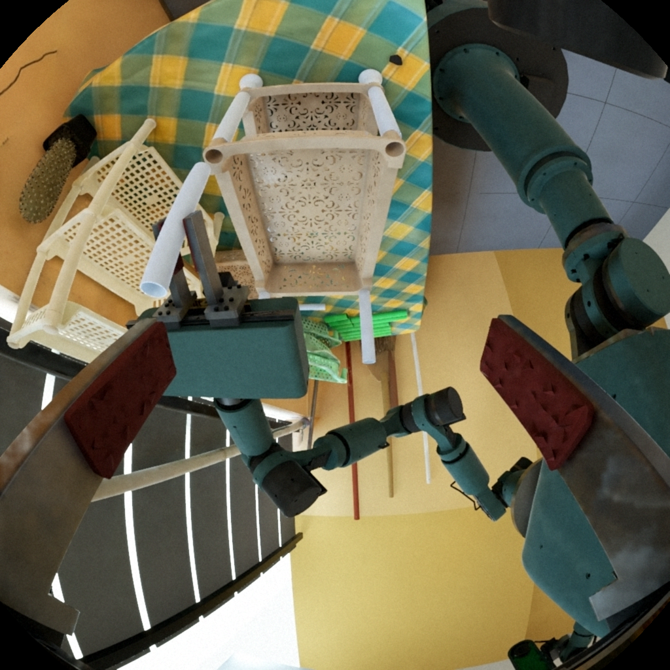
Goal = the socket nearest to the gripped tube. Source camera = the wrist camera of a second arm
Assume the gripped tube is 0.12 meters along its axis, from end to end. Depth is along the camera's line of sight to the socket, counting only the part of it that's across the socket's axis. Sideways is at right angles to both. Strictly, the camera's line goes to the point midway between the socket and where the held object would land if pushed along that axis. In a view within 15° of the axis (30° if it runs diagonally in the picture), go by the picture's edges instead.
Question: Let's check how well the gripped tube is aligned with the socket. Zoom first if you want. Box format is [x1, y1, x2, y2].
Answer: [160, 130, 260, 230]
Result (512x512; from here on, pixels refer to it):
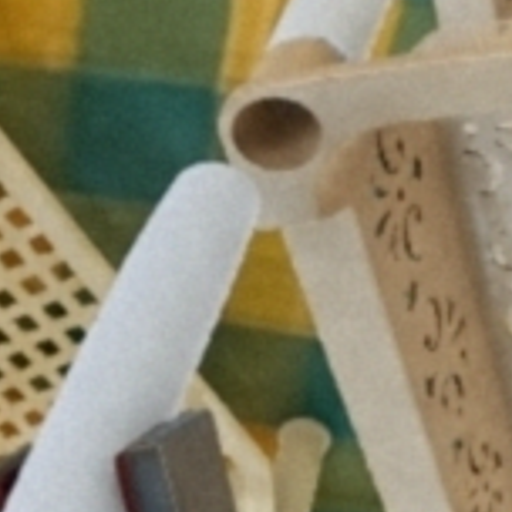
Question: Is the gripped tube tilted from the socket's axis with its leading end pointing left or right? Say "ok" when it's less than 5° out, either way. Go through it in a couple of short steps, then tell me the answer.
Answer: Leading end at (216, 198)
50 mm back along its center line: (120, 400)
If it were straight, that would be at (133, 410)
The difference has a component of 15.9 px left
At about 6.71 px/mm, that's 15.9 / 6.71 = 2.4 mm
Its back end leans asin(2.4 / 50) = 3° that way, so its leading end points right
Answer: ok
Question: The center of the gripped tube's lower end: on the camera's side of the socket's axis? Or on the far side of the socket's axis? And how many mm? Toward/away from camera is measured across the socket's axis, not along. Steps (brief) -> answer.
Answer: Leading end at (216, 198), socket at (276, 134)
Gap along the axis ≈ 16.2 mm
Pushed straight in, it lands at (240, 142)
Its miss has a component of 19.7 px away from the camera
Scale that way ≈ 4.61 px/mm
Offset = 19.7 / 4.61 = 4.3 mm
Answer: Far side, 4.3 mm
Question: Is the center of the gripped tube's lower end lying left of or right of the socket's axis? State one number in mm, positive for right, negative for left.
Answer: -5.2
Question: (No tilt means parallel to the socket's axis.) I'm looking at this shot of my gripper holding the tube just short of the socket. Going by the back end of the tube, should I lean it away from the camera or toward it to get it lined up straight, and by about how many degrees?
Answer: Away from the camera, 2°
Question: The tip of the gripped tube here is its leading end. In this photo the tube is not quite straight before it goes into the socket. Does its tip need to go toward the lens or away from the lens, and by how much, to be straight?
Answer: Toward the lens, 2°
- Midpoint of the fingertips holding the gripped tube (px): (83, 450)
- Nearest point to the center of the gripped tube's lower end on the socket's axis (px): (253, 189)
